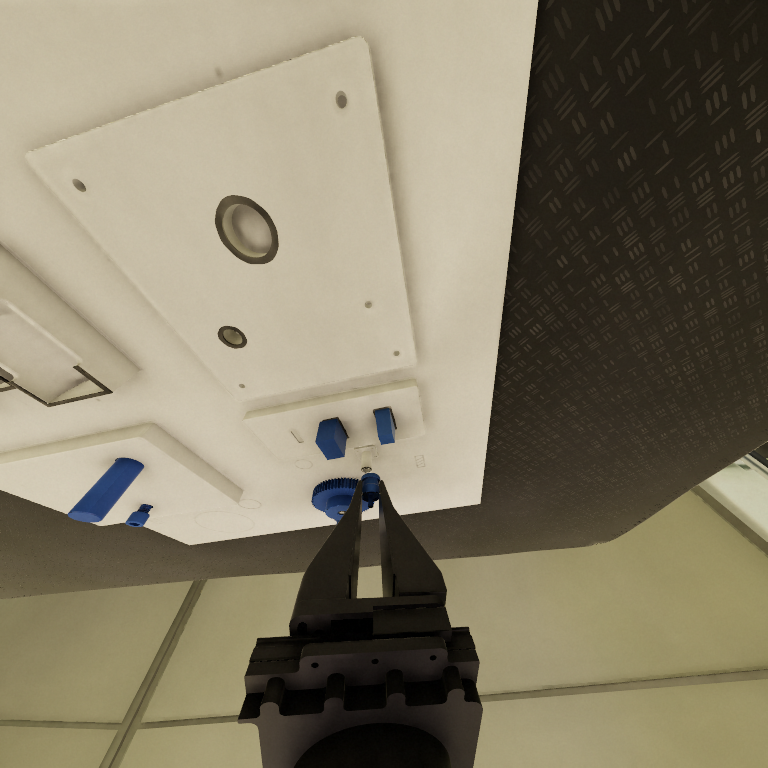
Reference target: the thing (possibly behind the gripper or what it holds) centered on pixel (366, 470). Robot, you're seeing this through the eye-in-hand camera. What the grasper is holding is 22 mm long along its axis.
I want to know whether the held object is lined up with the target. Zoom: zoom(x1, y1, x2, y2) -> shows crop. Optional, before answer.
zoom(310, 430, 410, 530)
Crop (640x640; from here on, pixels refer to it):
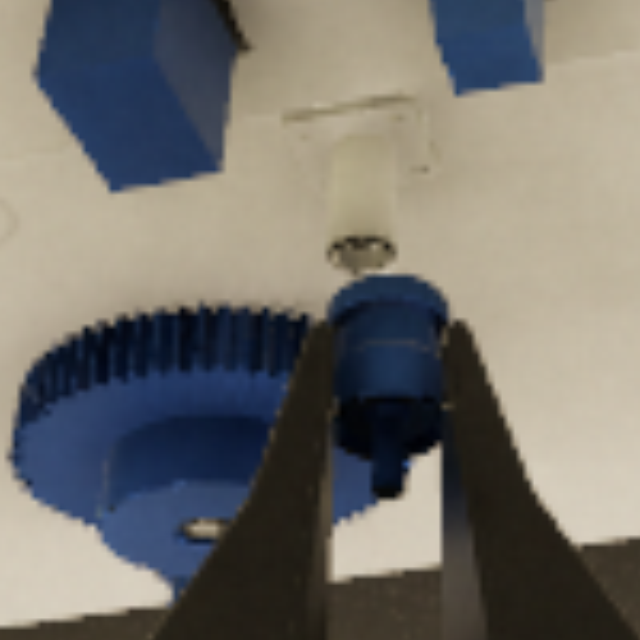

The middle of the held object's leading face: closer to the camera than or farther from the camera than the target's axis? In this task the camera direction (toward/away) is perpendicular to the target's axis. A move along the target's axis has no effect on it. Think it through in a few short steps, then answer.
Leading end at [388, 309], target at [361, 257]
Gap along the axis ≈ 8.2 mm
Pushed straight on, it lands at [388, 246]
Its miss has a component of 10.3 px closer to the camera
Scale that way ≈ 4.35 px/mm
Offset = 10.3 / 4.35 = 2.4 mm
Final answer: closer

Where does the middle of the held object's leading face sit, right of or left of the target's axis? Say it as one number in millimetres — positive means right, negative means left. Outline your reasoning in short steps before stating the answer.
Leading end at [388, 309], target at [361, 257]
Gap along the axis ≈ 8.2 mm
Pushed straight on, it lands at [388, 246]
Its miss has a component of 26.7 px right
Scale that way ≈ 8.17 px/mm
Offset = 26.7 / 8.17 = 3.3 mm
Final answer: 3.3
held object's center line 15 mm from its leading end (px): [387, 429]
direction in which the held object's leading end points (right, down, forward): [-0.04, -0.54, 0.84]
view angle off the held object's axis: 55°
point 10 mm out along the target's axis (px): [361, 335]
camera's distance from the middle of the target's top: 19.8 cm
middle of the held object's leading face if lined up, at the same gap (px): [361, 320]
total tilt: 7°
